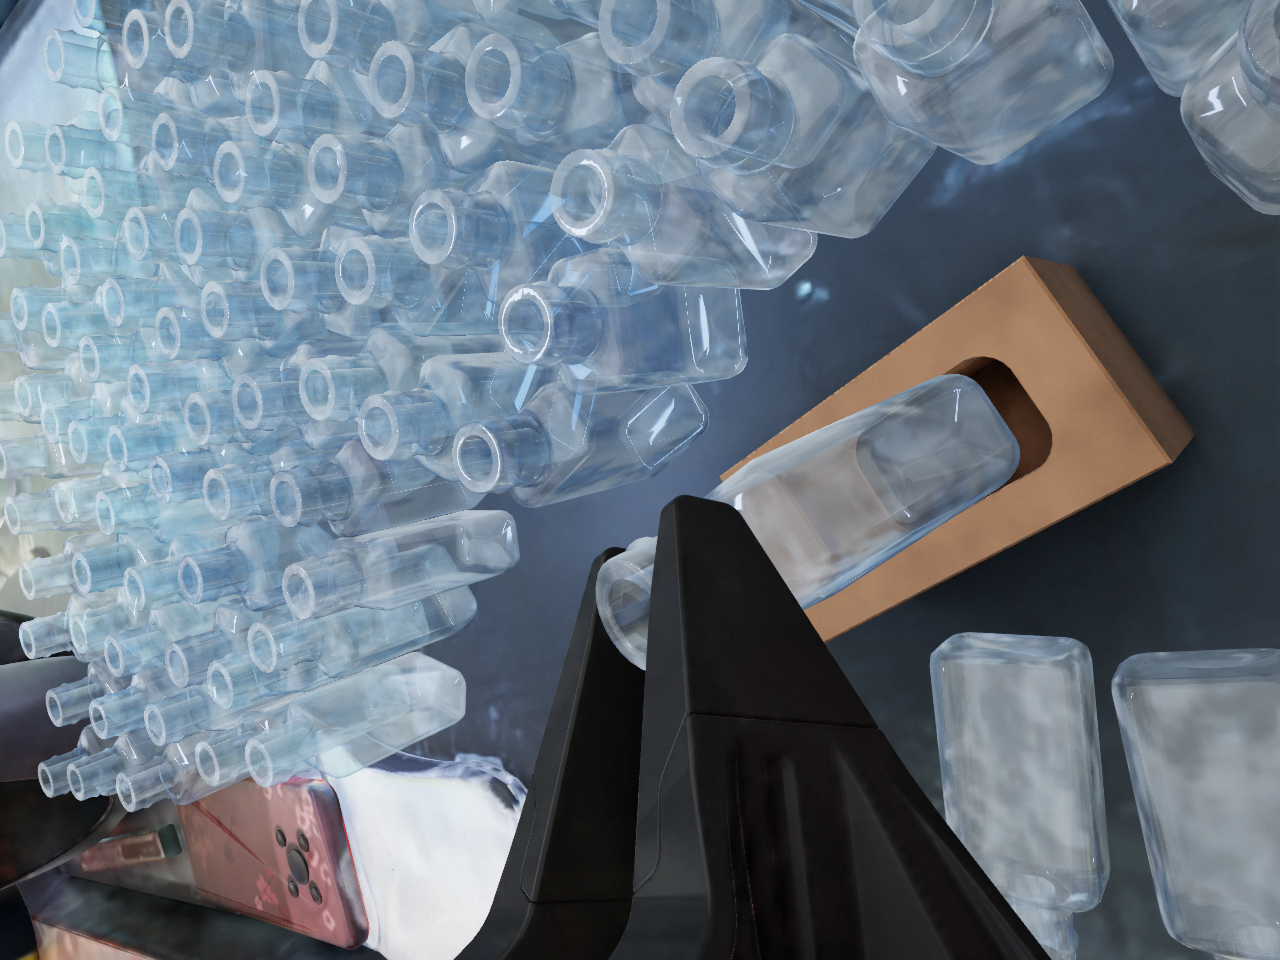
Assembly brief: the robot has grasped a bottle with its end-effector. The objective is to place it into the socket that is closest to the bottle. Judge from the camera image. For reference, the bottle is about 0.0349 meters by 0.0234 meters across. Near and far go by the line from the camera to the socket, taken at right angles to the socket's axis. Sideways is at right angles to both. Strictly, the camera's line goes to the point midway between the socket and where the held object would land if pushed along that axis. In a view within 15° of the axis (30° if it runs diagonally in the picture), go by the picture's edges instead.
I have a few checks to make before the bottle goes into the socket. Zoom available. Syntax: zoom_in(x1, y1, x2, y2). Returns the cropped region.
zoom_in(530, 220, 1240, 930)
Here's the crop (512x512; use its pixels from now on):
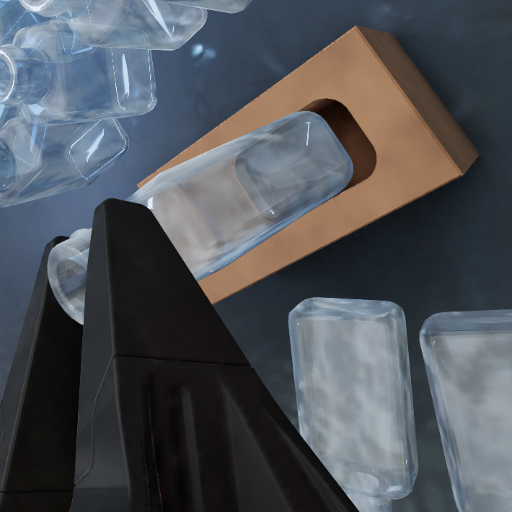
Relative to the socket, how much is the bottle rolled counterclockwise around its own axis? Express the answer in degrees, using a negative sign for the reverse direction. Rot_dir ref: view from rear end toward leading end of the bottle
-1
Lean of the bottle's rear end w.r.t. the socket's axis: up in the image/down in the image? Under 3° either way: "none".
Down
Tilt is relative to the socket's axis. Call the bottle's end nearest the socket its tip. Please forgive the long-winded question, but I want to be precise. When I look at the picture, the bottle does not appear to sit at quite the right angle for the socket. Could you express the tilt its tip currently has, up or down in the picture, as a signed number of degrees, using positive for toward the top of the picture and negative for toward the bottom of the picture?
+5°
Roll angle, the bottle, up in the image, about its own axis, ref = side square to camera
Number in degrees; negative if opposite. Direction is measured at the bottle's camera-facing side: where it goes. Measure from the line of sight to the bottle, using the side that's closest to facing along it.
2
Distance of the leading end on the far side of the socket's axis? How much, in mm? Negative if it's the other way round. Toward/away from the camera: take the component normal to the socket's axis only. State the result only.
0
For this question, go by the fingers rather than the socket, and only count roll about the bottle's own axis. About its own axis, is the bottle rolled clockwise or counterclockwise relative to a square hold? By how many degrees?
1° counterclockwise
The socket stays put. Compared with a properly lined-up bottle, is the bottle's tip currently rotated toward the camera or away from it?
The tip is rotated 15° toward the camera.
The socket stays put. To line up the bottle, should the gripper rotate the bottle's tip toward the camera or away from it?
Rotate the tip 15° away from the camera.
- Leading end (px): [291, 167]
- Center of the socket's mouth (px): [301, 163]
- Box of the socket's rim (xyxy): [235, 98, 376, 224]
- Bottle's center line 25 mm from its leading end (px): [239, 196]
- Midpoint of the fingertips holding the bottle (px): [97, 225]
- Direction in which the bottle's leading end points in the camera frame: [0.73, -0.31, 0.61]
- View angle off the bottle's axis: 35°
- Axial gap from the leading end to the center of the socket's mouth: 7 mm
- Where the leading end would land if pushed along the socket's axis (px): [299, 164]
